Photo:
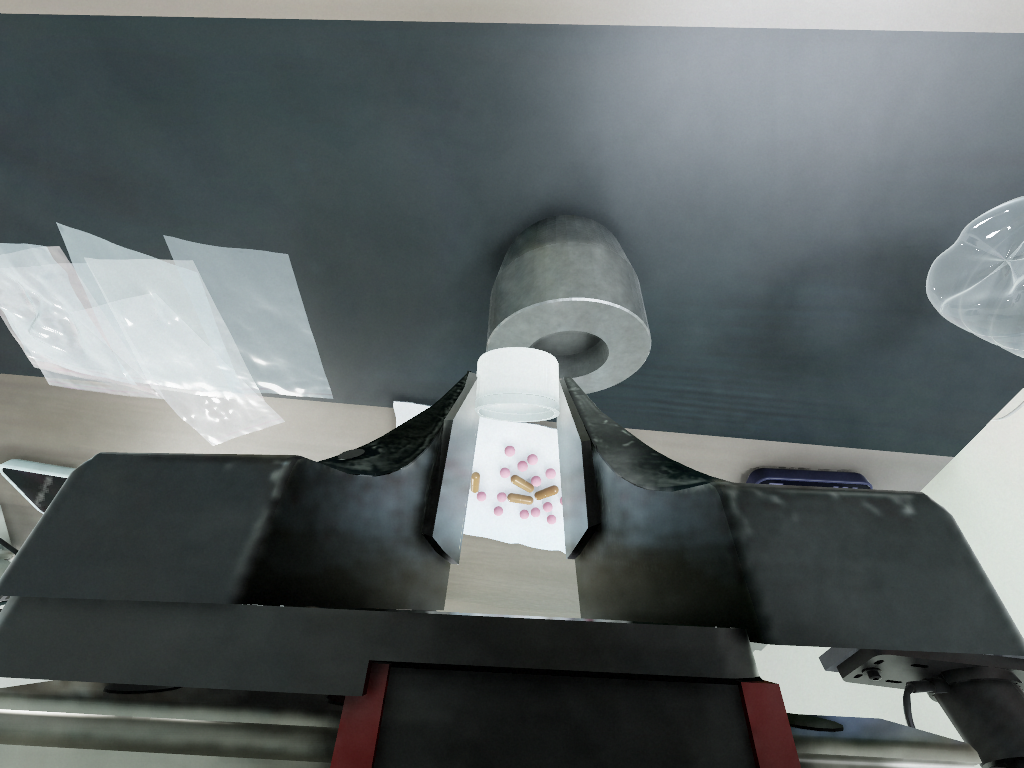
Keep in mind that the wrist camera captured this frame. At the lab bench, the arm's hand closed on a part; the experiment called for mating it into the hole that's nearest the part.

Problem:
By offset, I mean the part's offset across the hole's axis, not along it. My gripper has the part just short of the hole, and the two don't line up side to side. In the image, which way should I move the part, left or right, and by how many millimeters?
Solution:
Right, 19.3 mm

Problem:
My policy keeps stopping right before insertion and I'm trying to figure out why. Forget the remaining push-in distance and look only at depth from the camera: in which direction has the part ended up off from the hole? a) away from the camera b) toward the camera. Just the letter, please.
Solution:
b

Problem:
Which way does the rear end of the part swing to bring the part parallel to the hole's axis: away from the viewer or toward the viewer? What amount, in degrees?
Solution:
Toward, 14 degrees

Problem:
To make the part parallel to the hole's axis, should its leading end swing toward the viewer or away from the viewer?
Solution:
Away
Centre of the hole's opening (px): [566, 356]
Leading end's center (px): [517, 361]
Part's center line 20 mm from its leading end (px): [516, 410]
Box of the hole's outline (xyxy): [525, 331, 608, 378]
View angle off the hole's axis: 54 degrees
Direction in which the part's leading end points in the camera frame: [0.04, -0.95, 0.30]
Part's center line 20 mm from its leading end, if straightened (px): [516, 406]
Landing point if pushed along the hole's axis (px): [518, 352]
